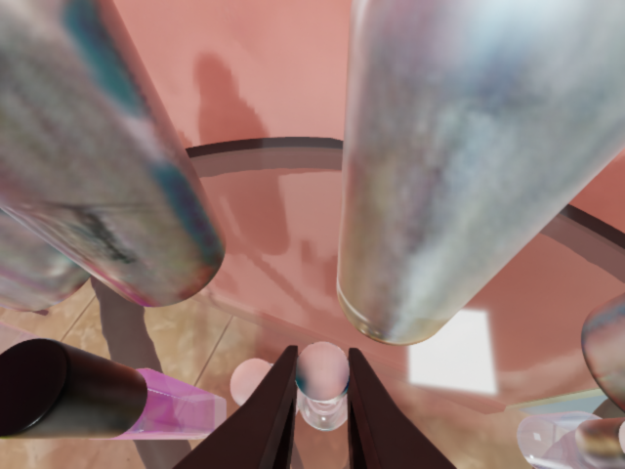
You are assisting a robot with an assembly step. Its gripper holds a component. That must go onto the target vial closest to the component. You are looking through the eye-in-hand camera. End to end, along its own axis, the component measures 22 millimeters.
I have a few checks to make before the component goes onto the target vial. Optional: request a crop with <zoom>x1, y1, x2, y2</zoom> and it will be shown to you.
<zoom>280, 330, 390, 440</zoom>
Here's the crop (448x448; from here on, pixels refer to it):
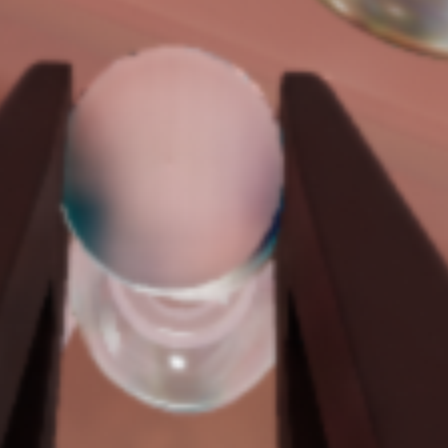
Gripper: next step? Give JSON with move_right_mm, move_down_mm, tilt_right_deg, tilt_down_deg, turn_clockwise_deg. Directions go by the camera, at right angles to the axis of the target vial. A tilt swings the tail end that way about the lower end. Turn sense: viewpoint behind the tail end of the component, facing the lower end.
{"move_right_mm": -1.1, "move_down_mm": 4.0, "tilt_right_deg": 4, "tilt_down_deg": -3, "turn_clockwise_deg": 0}
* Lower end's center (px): (192,193)
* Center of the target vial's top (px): (181,257)
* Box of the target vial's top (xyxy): [114, 184, 250, 334]
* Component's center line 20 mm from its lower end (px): (172,167)
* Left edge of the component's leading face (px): (96,194)
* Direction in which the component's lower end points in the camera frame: [0.11, 0.46, 0.88]
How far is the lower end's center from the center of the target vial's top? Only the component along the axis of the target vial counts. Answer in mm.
Unclear from nearly end-on: about 0 to 14 mm. A side view would help.
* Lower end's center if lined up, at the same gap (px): (180,244)
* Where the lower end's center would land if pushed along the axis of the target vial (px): (193,210)
